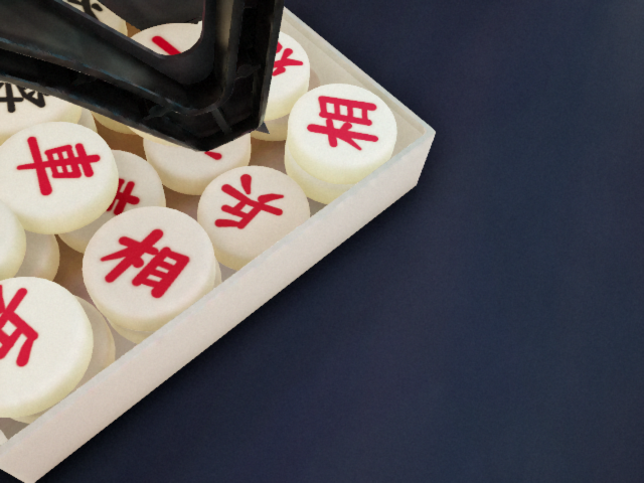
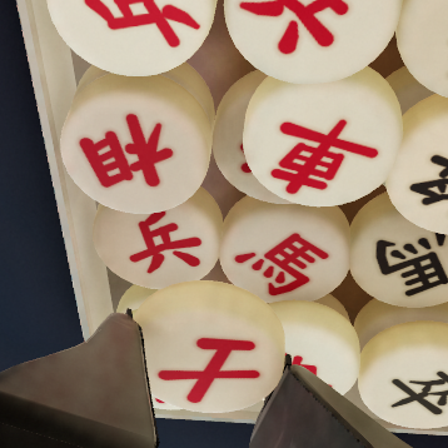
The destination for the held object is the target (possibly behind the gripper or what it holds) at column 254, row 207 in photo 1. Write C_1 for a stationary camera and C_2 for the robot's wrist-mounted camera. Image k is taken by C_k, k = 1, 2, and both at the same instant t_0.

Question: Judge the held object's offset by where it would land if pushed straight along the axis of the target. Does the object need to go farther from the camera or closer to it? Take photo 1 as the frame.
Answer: Closer to the camera, by 8.0 mm.
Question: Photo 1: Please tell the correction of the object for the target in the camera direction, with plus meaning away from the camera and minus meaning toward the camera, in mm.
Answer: -8.0 mm
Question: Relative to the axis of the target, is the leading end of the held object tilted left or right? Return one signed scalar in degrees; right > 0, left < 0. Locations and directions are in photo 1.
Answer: -1
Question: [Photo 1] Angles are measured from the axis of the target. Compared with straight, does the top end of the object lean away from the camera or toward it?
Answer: away
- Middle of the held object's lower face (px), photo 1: (184, 100)
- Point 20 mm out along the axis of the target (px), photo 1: (254, 154)
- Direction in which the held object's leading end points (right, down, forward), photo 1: [-0.10, 0.53, 0.84]
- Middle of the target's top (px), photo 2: (154, 246)
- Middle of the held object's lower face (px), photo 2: (208, 329)
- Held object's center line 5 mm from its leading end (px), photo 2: (205, 350)
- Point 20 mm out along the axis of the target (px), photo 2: (139, 316)
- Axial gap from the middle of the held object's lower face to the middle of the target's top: 28.2 mm
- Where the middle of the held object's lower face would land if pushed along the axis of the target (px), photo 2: (223, 224)
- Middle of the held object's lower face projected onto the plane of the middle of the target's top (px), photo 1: (195, 182)
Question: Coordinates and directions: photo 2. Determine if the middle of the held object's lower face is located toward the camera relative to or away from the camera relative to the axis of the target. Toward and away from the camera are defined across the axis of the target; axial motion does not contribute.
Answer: Toward
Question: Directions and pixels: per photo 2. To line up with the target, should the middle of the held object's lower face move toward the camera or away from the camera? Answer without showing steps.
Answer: Away
